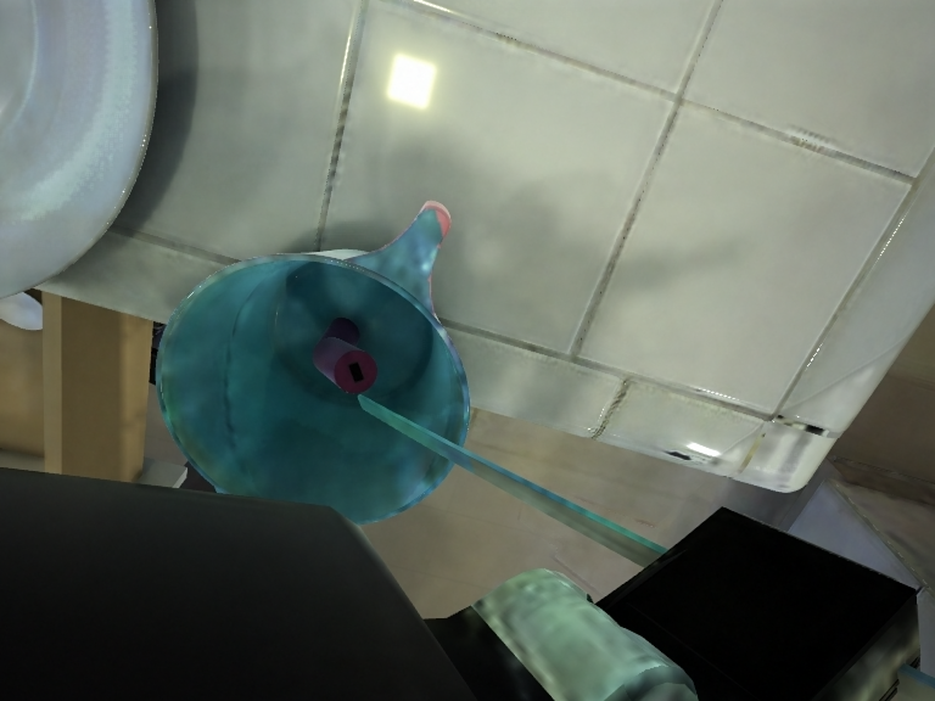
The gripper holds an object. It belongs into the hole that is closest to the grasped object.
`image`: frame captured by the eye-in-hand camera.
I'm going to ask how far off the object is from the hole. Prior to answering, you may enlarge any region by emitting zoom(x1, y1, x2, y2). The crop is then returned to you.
zoom(330, 330, 460, 460)
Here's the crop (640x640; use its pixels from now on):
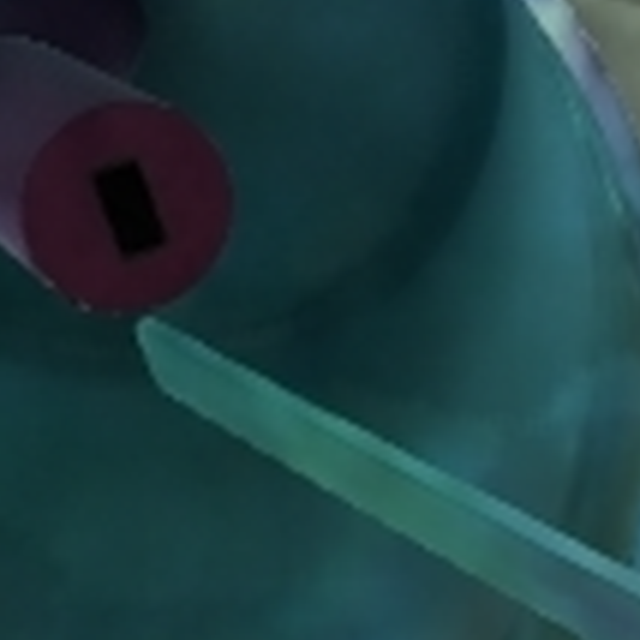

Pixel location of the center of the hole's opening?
[130, 208]

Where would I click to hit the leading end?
[153, 351]

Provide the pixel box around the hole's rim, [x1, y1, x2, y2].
[92, 158, 166, 259]

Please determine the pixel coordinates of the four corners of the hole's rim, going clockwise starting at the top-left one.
[92, 176], [135, 158], [166, 240], [124, 259]

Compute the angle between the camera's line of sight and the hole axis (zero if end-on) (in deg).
18

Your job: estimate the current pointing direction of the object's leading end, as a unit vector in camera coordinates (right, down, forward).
[-0.53, -0.11, 0.84]

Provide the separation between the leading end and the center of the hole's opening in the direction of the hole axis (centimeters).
0.8

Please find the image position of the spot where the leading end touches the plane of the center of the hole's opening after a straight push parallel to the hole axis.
[121, 325]

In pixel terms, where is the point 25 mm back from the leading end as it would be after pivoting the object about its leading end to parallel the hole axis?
[277, 452]

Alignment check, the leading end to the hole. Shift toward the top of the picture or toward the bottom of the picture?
up

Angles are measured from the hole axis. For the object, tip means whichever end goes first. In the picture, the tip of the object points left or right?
left

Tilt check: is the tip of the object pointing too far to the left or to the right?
left

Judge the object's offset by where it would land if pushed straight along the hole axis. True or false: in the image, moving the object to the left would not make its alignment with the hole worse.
False

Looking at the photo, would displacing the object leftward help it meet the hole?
No
